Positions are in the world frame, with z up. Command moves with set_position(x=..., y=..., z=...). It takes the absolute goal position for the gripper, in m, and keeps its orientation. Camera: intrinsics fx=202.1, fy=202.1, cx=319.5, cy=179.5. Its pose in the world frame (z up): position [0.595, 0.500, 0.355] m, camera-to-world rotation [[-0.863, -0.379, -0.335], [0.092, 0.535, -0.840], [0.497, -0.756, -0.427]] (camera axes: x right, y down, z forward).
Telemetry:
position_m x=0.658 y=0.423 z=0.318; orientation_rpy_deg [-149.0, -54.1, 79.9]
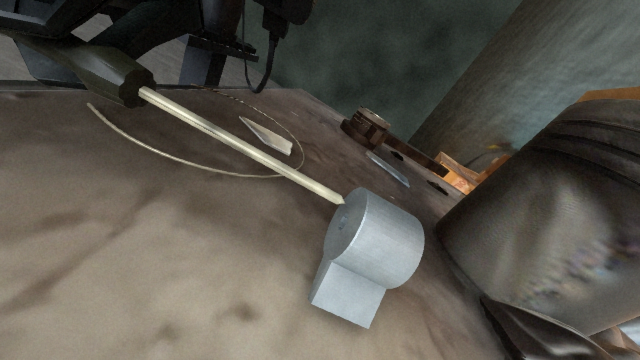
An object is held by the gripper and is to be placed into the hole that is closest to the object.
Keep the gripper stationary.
set_position(x=0.658, y=0.423, z=0.318)
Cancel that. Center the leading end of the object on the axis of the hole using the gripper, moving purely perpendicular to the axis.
set_position(x=0.659, y=0.426, z=0.312)
